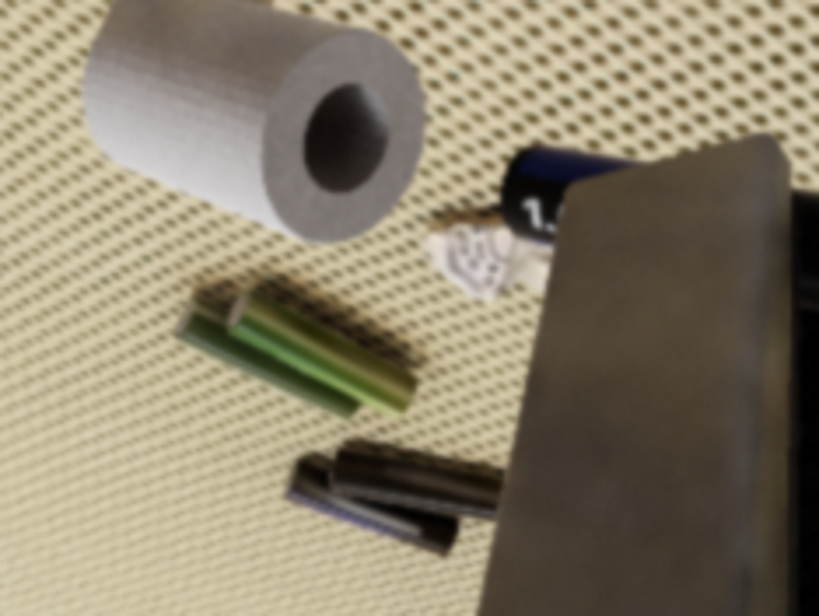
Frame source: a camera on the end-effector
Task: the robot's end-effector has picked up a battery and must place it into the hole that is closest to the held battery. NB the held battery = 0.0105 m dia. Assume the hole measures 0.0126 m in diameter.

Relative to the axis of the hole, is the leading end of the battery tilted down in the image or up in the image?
Down
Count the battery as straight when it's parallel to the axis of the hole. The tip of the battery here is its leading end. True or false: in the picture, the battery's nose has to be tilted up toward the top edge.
True
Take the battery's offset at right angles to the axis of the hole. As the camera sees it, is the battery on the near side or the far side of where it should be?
the far side
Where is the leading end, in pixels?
(528, 190)
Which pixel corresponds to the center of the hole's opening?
(347, 138)
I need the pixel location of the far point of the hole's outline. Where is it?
(385, 150)
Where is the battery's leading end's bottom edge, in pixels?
(517, 239)
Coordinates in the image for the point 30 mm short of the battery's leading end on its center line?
(767, 239)
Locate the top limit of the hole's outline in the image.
(364, 84)
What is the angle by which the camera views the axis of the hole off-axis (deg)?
43 degrees
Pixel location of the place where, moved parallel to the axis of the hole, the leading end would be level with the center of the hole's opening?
(401, 150)
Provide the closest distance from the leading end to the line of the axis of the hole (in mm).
8.8 mm
